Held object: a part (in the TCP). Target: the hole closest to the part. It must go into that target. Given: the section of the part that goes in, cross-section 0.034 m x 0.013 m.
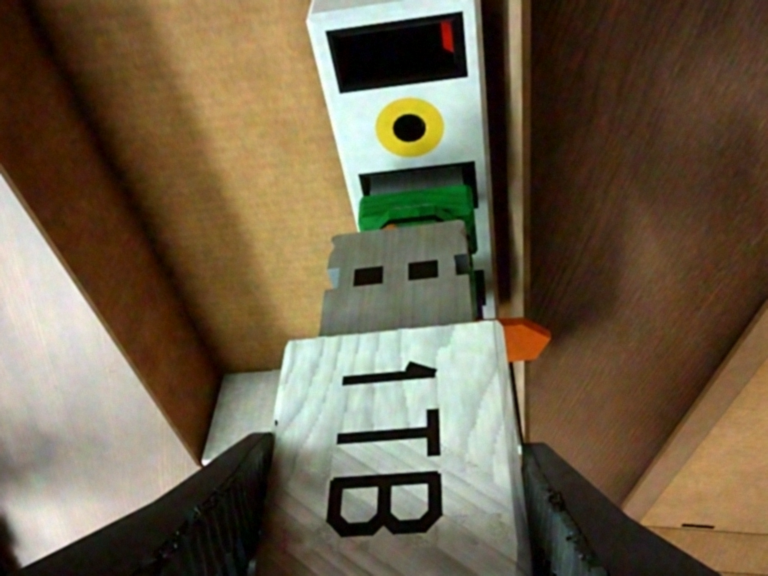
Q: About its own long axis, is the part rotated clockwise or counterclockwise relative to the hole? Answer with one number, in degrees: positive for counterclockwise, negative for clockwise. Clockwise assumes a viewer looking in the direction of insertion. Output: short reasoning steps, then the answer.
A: Across its leading end, its midline runs from (338, 250) to (465, 235)
Matched to the hole, that would run from (338, 249) to (465, 236)
So it's rolled about 1° counterclockwise
Answer: 1
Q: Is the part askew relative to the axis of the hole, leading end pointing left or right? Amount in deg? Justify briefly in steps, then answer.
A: Leading end at (401, 243)
50 mm back along its center line: (397, 402)
If it were straight, that would be at (396, 403)
The difference has a component of 1.0 px right
At about 4.82 px/mm, that's 1.0 / 4.82 = 0.2 mm
Its rear end leans asin(0.2 / 50) = 0° that way
Answer: 0°
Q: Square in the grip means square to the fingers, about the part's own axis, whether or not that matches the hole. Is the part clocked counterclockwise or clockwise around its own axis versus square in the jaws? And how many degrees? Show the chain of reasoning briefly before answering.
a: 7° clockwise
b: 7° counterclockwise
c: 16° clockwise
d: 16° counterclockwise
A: Across its leading end, its midline runs from (338, 250) to (465, 235)
Square in the fingers, that would run from (337, 244) to (466, 241)
So it's rolled about 7° counterclockwise
Answer: b
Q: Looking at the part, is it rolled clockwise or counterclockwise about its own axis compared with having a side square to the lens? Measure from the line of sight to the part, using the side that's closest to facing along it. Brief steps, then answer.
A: Across its leading end, its midline runs from (338, 250) to (465, 235)
Square to the camera, that would run from (336, 242) to (465, 244)
So it's rolled about 10° counterclockwise
Answer: counterclockwise
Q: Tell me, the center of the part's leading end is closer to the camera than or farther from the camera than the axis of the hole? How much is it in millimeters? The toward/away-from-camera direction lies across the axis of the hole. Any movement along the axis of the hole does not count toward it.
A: farther, 15.2 mm
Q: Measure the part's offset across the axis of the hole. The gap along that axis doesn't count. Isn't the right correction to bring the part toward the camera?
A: Yes
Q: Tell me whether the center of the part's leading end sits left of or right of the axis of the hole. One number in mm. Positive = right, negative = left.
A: 2.7
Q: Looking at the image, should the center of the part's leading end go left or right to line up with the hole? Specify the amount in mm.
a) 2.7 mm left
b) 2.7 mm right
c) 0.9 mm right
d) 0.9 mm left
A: a
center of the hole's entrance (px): (398, 54)
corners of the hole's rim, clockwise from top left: (332, 35), (457, 18), (461, 72), (344, 87)
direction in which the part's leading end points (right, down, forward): [0.03, -0.71, 0.71]
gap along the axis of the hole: 73.2 mm
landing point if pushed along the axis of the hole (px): (405, 97)
